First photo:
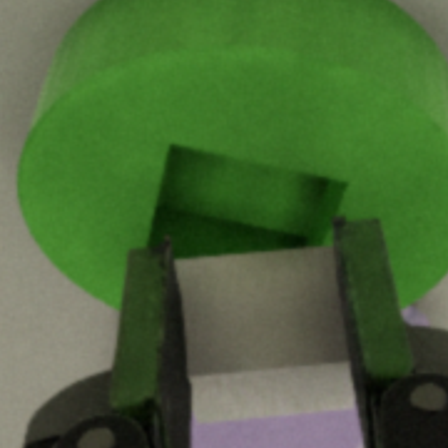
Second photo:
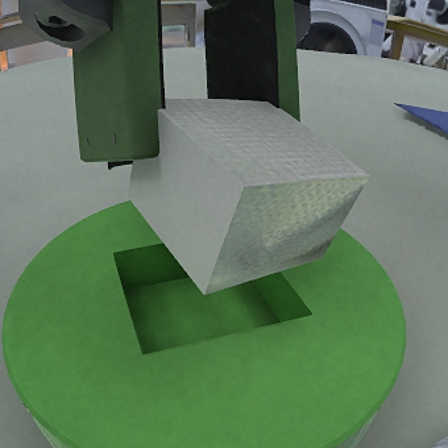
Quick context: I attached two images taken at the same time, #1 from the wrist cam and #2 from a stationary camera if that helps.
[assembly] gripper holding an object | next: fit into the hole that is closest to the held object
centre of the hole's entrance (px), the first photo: (242,218)
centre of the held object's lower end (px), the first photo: (259,282)
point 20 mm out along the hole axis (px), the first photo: (234,306)
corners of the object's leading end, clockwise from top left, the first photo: (173,259), (342,244), (335,302), (186,316)
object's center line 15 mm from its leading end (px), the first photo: (267,363)
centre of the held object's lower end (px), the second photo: (226,226)
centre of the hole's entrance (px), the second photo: (203,280)
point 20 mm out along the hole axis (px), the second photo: (203,196)
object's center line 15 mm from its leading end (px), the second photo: (251,161)
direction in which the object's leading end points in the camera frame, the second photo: [-0.30, 0.61, 0.74]
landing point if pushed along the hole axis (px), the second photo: (224,278)
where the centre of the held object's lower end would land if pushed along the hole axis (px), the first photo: (263,225)

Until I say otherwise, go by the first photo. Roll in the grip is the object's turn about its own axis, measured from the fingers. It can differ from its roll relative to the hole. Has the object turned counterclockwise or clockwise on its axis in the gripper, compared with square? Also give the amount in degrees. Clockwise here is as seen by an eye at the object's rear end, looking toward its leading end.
3° clockwise

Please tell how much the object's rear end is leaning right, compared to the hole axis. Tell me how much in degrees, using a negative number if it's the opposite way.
9

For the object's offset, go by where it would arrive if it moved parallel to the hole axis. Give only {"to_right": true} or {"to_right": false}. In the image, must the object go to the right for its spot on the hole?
{"to_right": false}

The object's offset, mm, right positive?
4.2 mm

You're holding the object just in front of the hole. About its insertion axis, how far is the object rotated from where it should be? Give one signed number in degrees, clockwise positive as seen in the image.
-16°

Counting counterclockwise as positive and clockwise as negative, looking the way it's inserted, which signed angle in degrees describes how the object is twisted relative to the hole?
16°

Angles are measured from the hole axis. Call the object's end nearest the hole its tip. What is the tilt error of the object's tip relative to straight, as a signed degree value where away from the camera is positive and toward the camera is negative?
-13°

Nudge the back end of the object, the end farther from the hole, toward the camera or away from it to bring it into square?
Toward the camera

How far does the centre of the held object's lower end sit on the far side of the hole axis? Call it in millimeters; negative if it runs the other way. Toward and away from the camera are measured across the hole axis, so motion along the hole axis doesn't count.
1.7

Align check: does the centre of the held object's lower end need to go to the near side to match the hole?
yes

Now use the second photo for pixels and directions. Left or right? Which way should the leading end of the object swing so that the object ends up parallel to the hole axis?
right

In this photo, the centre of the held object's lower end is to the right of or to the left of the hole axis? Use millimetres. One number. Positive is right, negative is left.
4.5

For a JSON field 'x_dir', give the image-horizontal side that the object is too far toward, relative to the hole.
right
